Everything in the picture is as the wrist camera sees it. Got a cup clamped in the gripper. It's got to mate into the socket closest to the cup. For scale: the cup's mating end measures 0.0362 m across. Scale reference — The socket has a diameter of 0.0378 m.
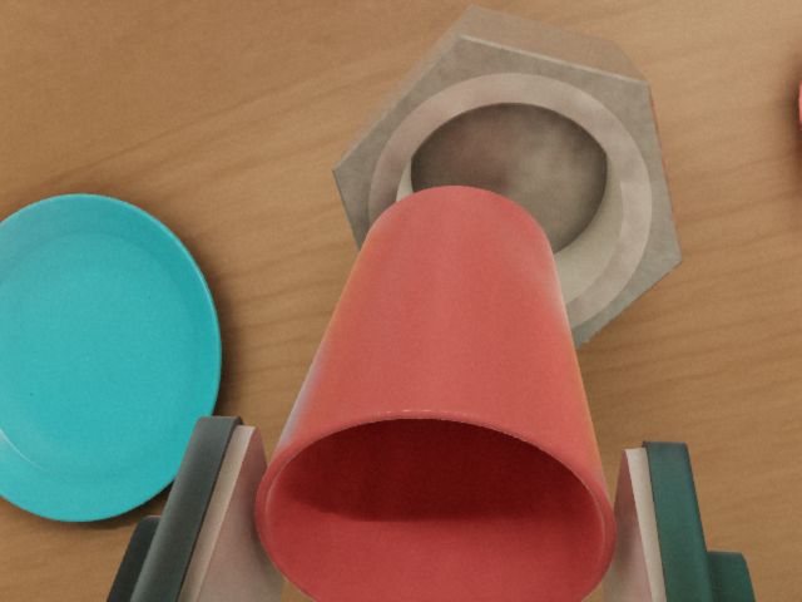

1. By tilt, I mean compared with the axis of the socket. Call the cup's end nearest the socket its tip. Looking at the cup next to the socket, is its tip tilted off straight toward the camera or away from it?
Its tip is tilted off toward the camera.
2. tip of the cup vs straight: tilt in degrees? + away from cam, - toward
-15°
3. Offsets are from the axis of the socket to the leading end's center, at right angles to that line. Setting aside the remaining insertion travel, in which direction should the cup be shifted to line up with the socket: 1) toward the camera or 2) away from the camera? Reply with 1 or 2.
1
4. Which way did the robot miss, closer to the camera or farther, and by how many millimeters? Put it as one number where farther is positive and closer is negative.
+6.3 mm
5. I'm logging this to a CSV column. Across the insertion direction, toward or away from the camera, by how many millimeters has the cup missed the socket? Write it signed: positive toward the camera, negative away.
-6.3
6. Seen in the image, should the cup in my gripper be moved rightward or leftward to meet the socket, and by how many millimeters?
Rightward, 7.7 mm
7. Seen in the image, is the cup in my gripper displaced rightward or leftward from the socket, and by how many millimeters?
Leftward, 7.7 mm
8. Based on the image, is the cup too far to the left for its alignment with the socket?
Yes
